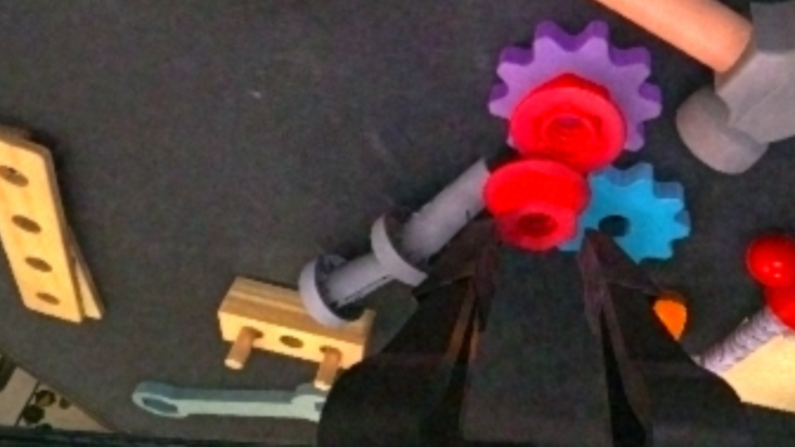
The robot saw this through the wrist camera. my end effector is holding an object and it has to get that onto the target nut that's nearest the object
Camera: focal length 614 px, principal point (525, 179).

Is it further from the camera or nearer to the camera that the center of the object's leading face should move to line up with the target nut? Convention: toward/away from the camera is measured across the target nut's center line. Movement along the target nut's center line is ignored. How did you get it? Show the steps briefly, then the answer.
Leading end at (536, 193), target nut at (567, 134)
Gap along the axis ≈ 4.5 mm
Pushed straight on, it lands at (538, 183)
Its miss has a component of 51.8 px further from the camera
Scale that way ≈ 2.3 px/mm
Offset = 51.8 / 2.3 = 22.5 mm
Final answer: Nearer
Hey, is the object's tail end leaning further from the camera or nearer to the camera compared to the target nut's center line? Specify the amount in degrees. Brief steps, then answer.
Leading end at (536, 193)
10 mm back along its center line: (536, 218)
If it were straight, that would be at (533, 217)
The difference has a component of 1.0 px further from the camera
At about 2.08 px/mm, that's 1.0 / 2.08 = 0.5 mm
Its tail end leans asin(0.5 / 10) = 3° that way, so its leading end points nearer to the camera
Final answer: 3 degrees further
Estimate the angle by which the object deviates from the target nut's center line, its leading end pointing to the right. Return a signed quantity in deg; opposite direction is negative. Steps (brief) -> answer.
Leading end at (536, 193)
10 mm back along its center line: (536, 218)
If it were straight, that would be at (533, 217)
The difference has a component of 3.6 px to the right
At about 3.25 px/mm, that's 3.6 / 3.25 = 1.1 mm
Its tail end leans asin(1.1 / 10) = 6° that way, so its leading end points to the left
Final answer: -6
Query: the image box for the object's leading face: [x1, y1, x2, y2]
[483, 157, 591, 225]
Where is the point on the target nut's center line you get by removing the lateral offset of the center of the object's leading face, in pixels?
(566, 145)
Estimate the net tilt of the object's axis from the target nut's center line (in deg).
7
